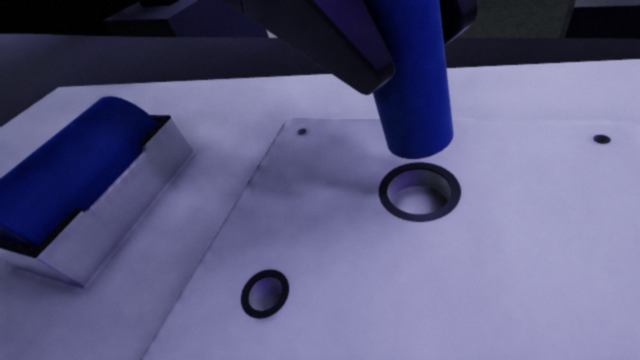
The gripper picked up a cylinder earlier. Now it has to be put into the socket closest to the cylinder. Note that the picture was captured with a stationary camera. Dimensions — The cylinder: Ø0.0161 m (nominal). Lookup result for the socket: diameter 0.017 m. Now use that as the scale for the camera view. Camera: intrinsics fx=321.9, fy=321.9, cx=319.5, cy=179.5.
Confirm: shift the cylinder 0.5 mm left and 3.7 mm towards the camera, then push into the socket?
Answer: Not yet. Swing the cylinder's upper end 8 deg right and 3 deg towards the camera, pivoting on its lower end. Then make that move, and push it straight in.
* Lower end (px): x=419, y=139
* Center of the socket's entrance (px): x=418, y=189
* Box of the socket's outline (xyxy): [387, 167, 451, 214]
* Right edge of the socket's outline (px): x=451, y=189
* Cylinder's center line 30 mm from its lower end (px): x=396, y=19
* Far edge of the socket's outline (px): x=417, y=167
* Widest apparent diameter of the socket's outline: 64 px
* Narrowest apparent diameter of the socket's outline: 46 px
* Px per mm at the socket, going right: 3.7
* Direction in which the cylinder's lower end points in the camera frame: [0.34, 0.70, 0.62]
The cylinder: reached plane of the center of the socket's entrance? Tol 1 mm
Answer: No
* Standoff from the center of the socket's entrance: 15.3 mm
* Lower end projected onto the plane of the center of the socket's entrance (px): x=420, y=179
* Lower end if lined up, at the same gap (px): x=417, y=149
